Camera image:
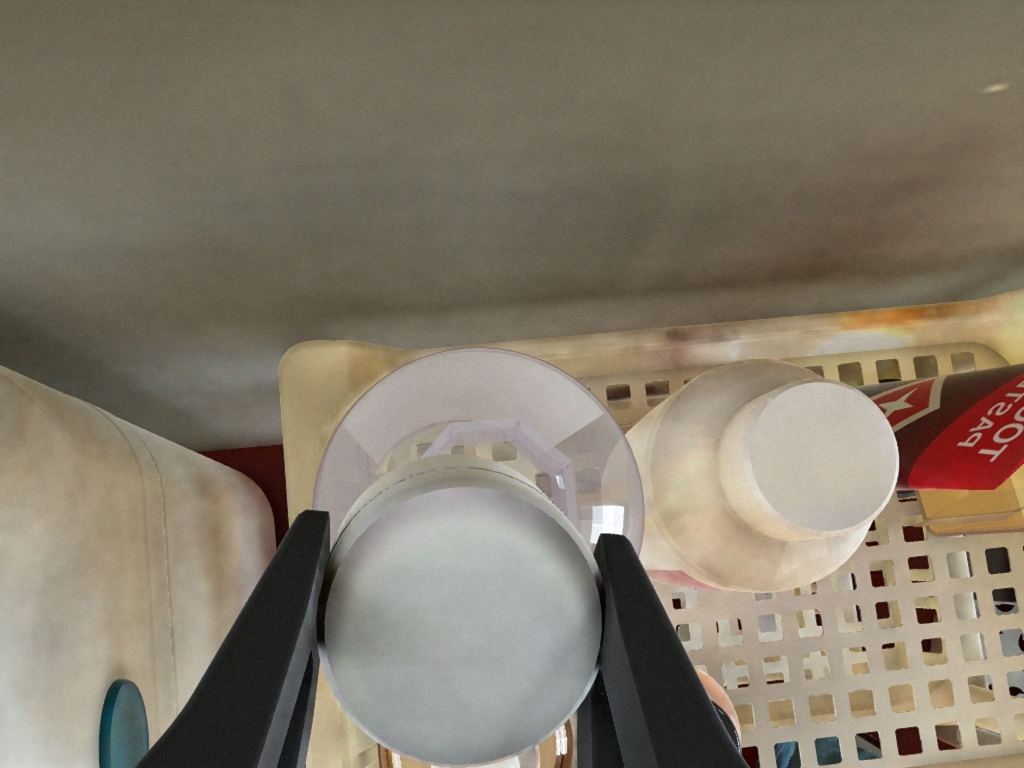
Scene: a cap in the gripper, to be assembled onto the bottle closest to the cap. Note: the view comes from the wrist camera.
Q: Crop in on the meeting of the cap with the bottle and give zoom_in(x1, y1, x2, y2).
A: zoom_in(210, 258, 720, 768)
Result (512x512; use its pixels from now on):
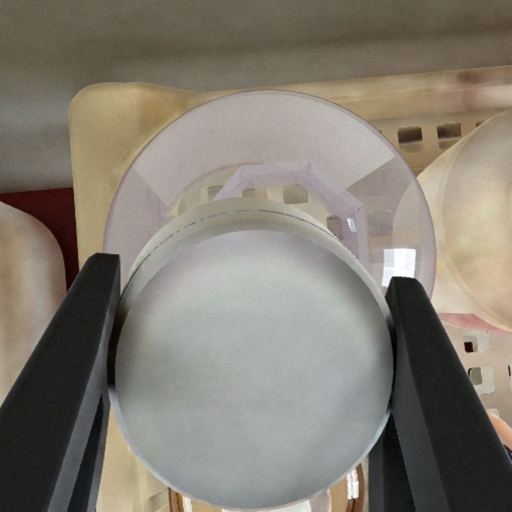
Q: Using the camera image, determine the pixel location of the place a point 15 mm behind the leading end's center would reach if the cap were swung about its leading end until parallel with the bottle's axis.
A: (245, 323)
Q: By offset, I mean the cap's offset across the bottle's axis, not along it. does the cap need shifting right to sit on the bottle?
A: yes
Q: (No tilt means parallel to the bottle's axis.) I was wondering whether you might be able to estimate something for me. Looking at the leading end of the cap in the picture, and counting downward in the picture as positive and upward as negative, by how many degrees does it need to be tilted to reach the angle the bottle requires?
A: +10°
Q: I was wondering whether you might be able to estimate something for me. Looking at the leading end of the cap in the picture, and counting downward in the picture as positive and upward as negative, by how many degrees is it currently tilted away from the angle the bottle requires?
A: -10°
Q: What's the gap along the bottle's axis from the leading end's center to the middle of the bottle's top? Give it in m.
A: Can't tell exactly from nearly end-on: roughly 0.0060 to 0.0230 m. A side view would help.
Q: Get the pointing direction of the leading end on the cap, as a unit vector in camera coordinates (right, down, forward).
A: [-0.10, 0.00, 1.00]
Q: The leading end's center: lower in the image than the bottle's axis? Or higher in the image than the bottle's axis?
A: Lower
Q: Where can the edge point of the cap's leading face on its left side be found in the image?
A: (118, 322)
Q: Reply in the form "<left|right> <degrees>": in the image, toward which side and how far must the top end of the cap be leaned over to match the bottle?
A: left 2
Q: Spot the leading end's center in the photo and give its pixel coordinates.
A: (244, 321)
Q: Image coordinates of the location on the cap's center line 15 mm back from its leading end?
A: (249, 345)
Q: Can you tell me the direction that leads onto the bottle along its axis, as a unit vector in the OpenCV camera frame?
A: [-0.06, 0.17, 0.98]
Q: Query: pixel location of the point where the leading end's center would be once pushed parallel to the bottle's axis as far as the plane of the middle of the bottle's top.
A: (243, 319)
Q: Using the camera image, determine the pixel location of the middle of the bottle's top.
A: (283, 246)
